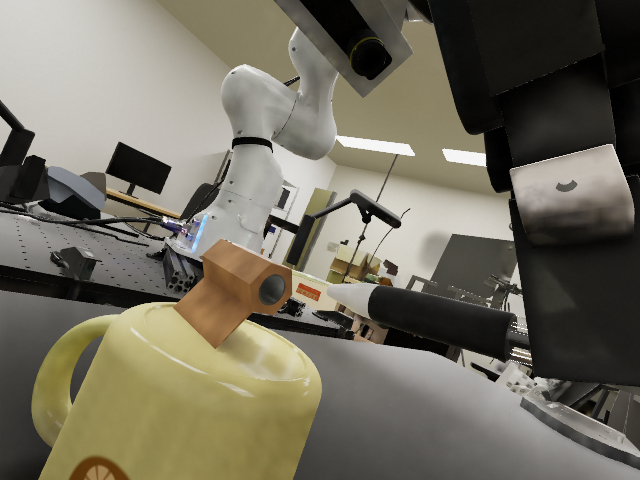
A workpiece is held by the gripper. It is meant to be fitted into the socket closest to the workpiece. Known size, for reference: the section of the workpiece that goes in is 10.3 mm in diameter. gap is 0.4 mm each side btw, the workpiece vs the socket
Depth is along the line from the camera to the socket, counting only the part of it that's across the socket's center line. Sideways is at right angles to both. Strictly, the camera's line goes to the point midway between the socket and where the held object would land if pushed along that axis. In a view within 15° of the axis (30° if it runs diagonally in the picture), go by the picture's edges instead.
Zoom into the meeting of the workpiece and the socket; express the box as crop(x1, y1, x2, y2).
crop(210, 160, 420, 370)
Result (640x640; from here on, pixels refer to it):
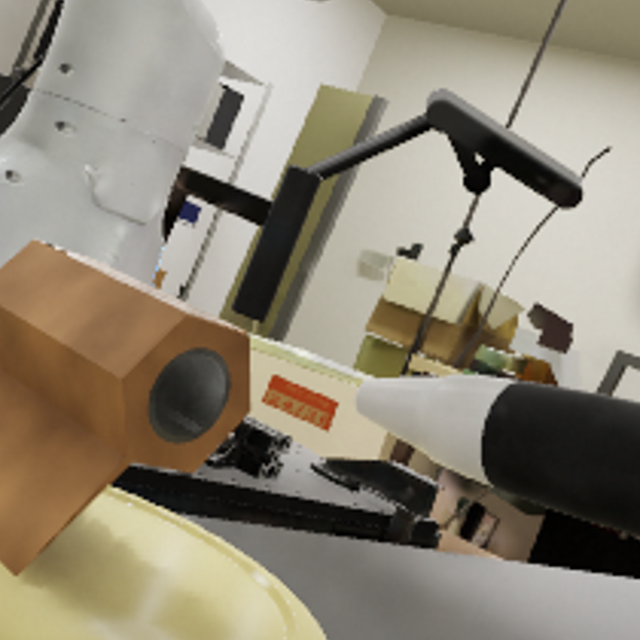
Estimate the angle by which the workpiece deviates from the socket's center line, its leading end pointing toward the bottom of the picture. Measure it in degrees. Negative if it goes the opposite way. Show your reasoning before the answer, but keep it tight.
Leading end at (365, 397)
20 mm back along its center line: (524, 438)
If it were straight, that would be at (515, 469)
The difference has a component of 31.4 px toward the top of the picture
At about 10.67 px/mm, that's 31.4 / 10.67 = 2.9 mm
Its rear end leans asin(2.9 / 20) = 8° that way, so its leading end points toward the bottom of the picture
Final answer: 8
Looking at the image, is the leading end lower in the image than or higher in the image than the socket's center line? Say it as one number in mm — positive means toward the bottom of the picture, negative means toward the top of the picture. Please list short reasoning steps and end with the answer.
Leading end at (365, 397), socket at (190, 395)
Gap along the axis ≈ 29.6 mm
Pushed straight in, it lands at (202, 318)
Its miss has a component of 74.1 px toward the top of the picture
Scale that way ≈ 7.89 px/mm
Offset = 74.1 / 7.89 = 9.4 mm
Final answer: -9.4
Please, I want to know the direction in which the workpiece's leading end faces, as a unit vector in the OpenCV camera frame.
[-0.73, -0.09, 0.68]
